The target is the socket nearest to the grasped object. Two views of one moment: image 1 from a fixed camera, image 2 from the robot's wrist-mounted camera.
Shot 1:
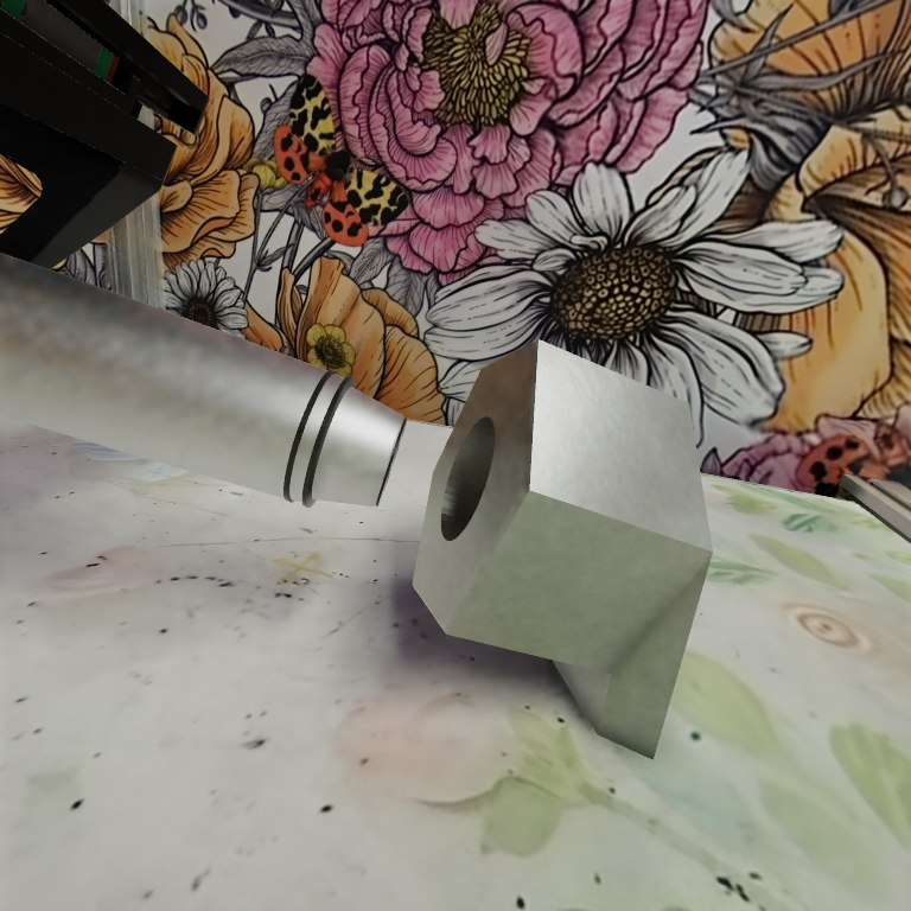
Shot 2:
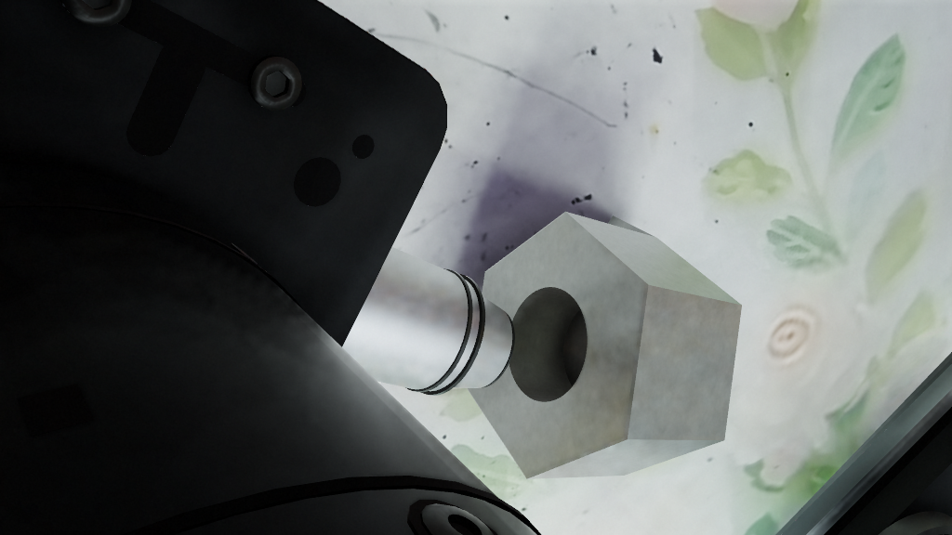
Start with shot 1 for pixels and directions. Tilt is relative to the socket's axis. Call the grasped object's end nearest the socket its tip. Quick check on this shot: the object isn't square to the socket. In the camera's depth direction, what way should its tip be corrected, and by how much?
Away from the camera, 9.0°

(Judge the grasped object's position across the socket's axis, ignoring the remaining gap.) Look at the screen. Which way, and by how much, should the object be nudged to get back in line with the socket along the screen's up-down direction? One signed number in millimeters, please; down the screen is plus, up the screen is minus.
-2.1 mm

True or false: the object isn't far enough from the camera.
True
